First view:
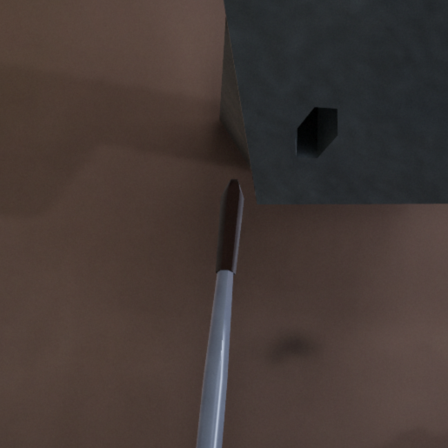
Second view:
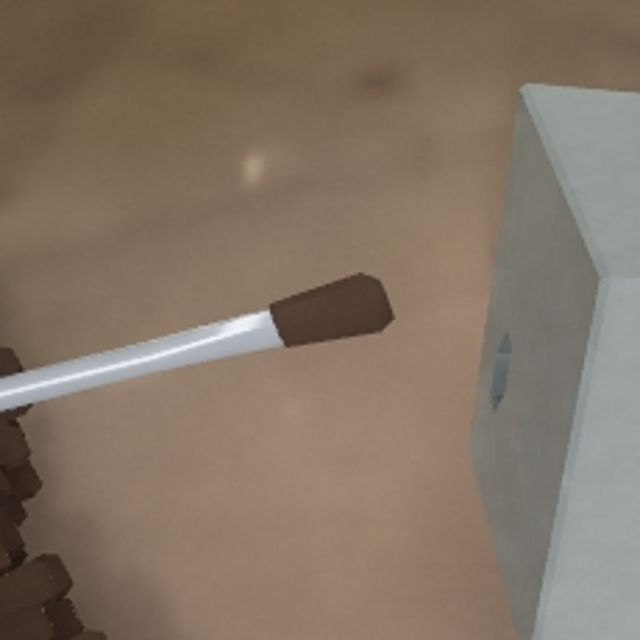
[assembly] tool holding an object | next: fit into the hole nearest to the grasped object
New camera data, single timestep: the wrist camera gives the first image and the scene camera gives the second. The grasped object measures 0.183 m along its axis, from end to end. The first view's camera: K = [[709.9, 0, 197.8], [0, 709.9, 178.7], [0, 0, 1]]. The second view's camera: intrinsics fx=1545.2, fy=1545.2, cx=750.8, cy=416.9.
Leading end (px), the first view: x=233, y=184
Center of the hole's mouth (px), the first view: x=315, y=133
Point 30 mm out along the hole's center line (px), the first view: x=311, y=372
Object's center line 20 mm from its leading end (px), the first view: x=216, y=368
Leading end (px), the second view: x=387, y=298
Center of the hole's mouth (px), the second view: x=500, y=372
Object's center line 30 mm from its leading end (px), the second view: x=52, y=382
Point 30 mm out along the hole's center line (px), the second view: x=135, y=364
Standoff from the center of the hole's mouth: 9 mm
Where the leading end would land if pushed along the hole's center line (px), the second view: x=487, y=302
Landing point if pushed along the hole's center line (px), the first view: x=240, y=125

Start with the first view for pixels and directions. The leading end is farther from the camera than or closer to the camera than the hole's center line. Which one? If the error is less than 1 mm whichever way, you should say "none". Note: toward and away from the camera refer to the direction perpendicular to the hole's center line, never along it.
none

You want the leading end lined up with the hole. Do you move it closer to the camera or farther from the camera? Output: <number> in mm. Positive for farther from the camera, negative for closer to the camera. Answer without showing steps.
1

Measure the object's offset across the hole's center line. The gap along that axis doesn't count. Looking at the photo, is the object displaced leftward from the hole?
Yes

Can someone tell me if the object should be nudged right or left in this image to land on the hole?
It should be nudged right.

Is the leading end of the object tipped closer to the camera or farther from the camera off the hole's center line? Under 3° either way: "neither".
Closer

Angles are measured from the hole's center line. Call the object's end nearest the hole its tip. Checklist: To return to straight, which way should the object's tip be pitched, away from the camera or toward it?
The tip should be pitched 21° away from the camera.

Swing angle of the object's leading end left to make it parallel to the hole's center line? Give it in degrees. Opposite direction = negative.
1
